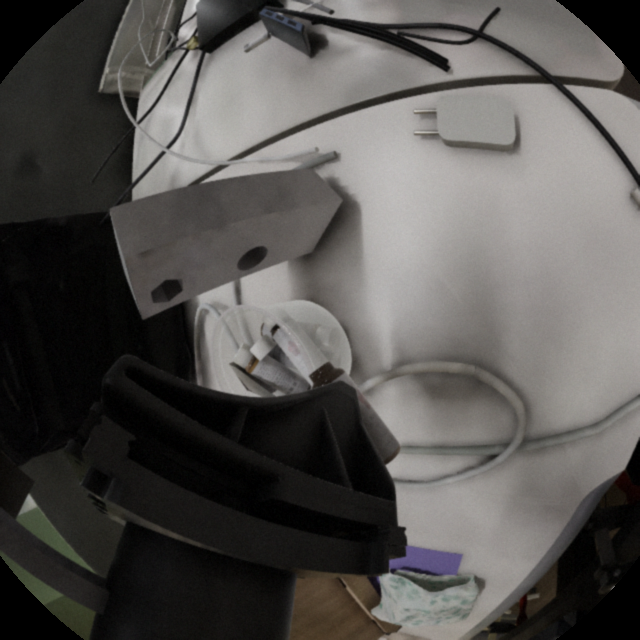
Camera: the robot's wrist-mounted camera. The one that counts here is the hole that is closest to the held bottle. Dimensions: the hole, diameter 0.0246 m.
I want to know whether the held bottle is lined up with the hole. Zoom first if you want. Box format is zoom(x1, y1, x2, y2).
zoom(170, 190, 470, 490)
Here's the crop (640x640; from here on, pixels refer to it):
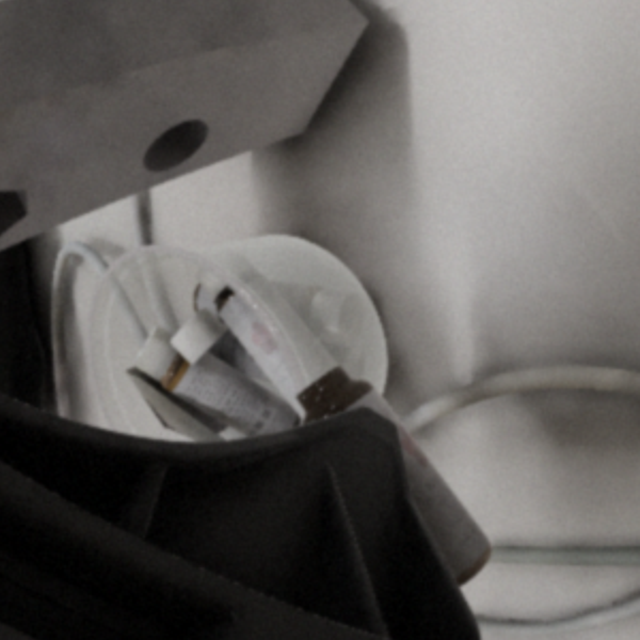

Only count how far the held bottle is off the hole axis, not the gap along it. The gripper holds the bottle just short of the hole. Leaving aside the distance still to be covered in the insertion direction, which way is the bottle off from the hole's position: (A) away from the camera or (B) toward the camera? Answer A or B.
B

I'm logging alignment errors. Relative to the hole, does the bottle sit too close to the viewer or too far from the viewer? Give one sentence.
It sits too close to the viewer.

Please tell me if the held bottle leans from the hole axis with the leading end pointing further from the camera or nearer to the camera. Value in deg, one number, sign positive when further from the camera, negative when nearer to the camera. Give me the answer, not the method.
2

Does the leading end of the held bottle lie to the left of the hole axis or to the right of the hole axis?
left

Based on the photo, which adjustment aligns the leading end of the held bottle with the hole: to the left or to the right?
right

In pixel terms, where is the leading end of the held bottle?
x=318, y=381

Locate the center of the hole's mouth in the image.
x=176, y=146

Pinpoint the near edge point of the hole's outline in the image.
x=166, y=130

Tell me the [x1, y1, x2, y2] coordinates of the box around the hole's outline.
[143, 120, 208, 171]

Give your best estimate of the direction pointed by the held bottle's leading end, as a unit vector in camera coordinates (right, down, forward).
[-0.59, -0.79, 0.20]

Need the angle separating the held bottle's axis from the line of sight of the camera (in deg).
87

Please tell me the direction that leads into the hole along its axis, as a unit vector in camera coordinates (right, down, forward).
[-0.58, -0.80, 0.17]

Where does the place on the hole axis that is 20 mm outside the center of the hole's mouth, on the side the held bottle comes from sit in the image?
x=207, y=191

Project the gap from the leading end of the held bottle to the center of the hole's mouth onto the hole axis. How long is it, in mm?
88.4 mm

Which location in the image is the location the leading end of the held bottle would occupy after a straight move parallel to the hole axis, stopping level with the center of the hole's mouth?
x=157, y=149

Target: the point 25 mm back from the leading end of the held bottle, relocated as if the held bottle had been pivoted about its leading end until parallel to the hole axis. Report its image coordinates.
x=369, y=452
